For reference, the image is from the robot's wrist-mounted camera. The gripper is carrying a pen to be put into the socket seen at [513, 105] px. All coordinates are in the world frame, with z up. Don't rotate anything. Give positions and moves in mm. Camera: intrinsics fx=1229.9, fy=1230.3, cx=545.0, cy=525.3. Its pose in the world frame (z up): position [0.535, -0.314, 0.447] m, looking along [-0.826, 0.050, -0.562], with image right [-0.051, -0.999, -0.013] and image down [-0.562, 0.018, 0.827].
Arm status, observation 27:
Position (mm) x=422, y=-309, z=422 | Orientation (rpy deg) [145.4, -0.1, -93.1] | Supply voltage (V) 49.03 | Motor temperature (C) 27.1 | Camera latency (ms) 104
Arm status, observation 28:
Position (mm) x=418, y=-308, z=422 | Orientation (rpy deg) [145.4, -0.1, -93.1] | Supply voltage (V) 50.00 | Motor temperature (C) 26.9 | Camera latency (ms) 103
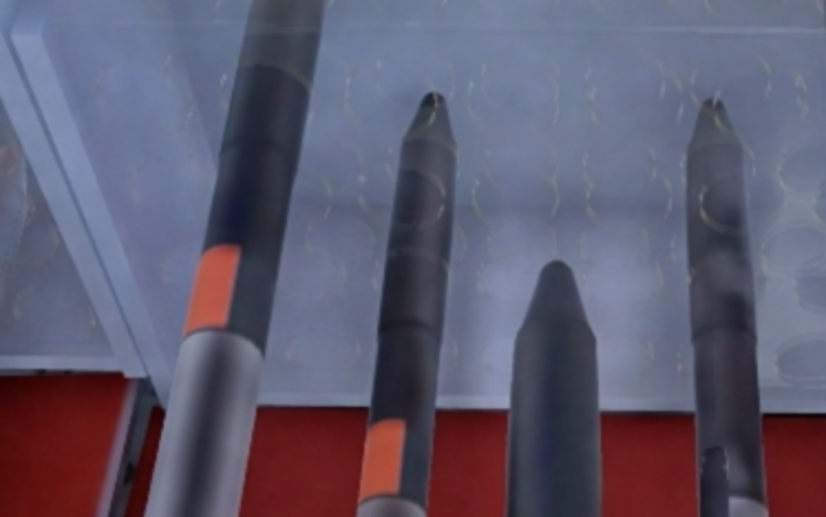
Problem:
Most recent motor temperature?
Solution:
26.9 C
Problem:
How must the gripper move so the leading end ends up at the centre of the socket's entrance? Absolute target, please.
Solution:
x=421, y=-302, z=393
